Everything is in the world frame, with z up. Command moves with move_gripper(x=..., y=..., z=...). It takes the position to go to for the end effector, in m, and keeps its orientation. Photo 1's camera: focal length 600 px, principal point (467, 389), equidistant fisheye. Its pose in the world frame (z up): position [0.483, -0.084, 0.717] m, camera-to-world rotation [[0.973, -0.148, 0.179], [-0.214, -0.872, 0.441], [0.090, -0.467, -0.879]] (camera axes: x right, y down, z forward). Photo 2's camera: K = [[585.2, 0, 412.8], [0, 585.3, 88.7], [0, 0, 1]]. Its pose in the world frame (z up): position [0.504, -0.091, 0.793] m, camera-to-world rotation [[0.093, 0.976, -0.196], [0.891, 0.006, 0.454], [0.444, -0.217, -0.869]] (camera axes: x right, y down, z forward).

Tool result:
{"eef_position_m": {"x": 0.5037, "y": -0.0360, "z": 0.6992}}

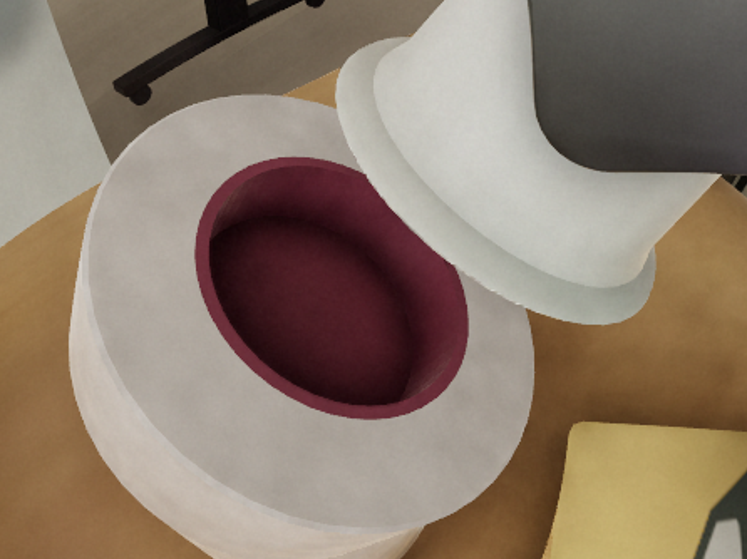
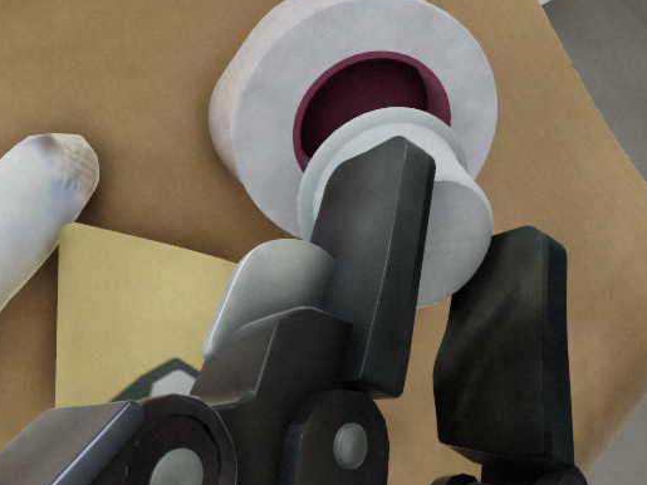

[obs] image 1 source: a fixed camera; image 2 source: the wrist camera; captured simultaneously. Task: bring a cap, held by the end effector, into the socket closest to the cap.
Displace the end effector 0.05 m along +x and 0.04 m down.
move_gripper(x=0.5537, y=-0.0360, z=0.6592)
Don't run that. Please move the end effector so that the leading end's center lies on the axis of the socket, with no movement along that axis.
move_gripper(x=0.5031, y=-0.0295, z=0.7004)
